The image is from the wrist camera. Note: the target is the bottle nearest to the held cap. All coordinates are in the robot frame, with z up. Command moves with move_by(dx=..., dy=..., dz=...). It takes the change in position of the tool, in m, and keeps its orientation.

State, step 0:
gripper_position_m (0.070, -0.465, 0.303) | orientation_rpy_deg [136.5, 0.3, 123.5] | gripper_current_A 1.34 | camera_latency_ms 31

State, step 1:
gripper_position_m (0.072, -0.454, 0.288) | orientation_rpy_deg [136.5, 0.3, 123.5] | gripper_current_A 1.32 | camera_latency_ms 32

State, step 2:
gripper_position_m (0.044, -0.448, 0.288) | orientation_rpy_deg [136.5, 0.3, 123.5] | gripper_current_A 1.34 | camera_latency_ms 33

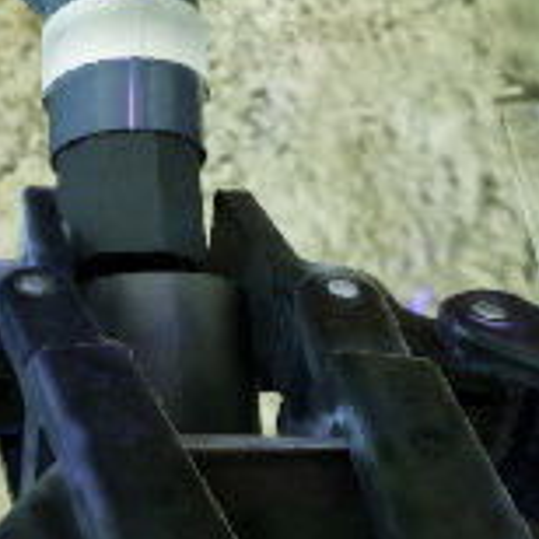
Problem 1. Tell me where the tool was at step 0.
(0.070, -0.465, 0.303)
